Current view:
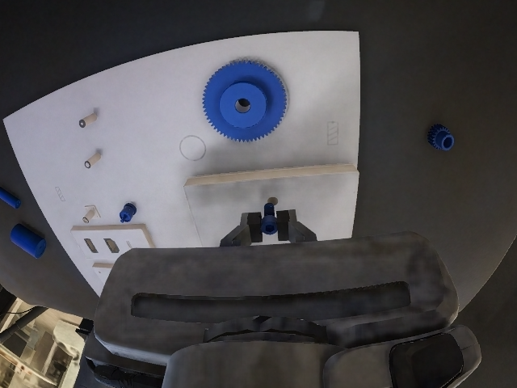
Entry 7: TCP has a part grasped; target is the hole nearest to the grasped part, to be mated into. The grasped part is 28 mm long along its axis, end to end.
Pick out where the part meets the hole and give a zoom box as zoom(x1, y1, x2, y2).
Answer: zoom(210, 150, 310, 250)
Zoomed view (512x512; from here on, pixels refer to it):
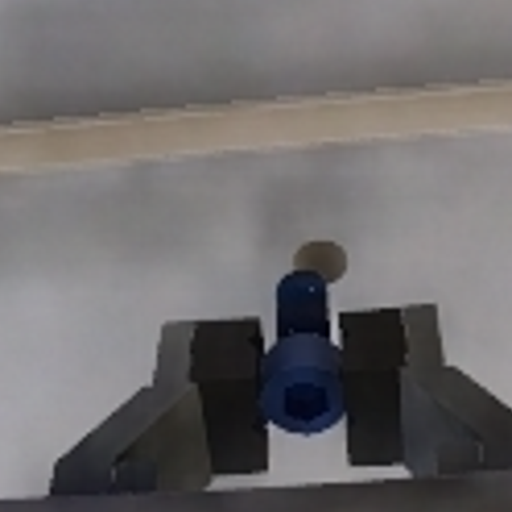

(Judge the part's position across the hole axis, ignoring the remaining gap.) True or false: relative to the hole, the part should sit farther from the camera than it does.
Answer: True

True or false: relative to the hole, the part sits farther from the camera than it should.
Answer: False

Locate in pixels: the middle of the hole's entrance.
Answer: (320, 263)

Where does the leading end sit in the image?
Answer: (302, 288)

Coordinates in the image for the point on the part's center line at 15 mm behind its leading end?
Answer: (301, 346)

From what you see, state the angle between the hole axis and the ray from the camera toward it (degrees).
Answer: 34°

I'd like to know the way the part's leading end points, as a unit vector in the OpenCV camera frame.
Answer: [0.04, -0.54, 0.84]

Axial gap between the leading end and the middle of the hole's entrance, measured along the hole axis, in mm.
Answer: 9.7 mm

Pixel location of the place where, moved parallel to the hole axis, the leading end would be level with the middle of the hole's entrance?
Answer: (301, 254)
